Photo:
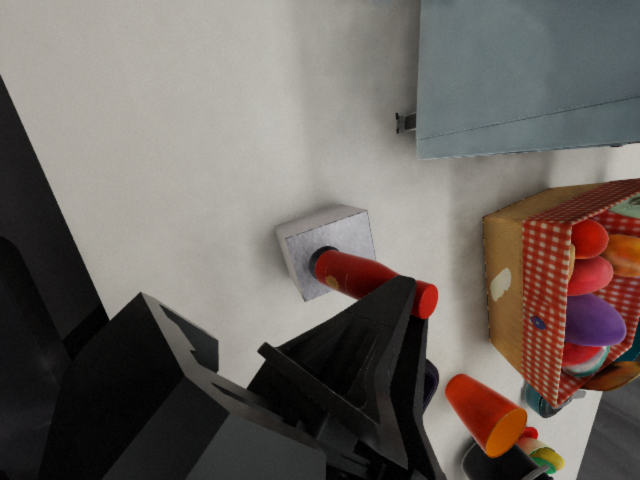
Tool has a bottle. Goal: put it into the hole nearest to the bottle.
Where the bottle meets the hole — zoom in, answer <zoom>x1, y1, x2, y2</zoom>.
<zoom>260, 190, 480, 410</zoom>
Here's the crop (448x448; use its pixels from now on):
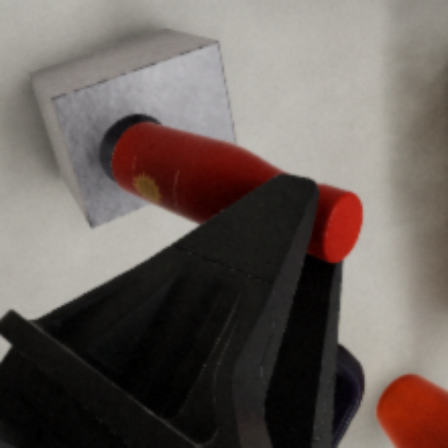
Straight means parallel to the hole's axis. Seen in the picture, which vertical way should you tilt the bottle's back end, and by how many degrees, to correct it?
Down, 3°
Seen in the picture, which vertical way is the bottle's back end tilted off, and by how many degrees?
Up, 3°
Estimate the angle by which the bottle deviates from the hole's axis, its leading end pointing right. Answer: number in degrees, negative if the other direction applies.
-18
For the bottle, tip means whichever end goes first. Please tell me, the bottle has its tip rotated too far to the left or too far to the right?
Too far to the left.
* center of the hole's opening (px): (135, 150)
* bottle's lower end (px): (138, 157)
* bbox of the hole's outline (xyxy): [99, 114, 169, 185]
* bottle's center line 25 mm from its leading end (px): (185, 174)
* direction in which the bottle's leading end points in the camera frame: [-0.62, -0.14, 0.77]
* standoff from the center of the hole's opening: 9.2 mm
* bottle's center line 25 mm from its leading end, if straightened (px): (166, 183)
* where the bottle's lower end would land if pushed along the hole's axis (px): (129, 149)
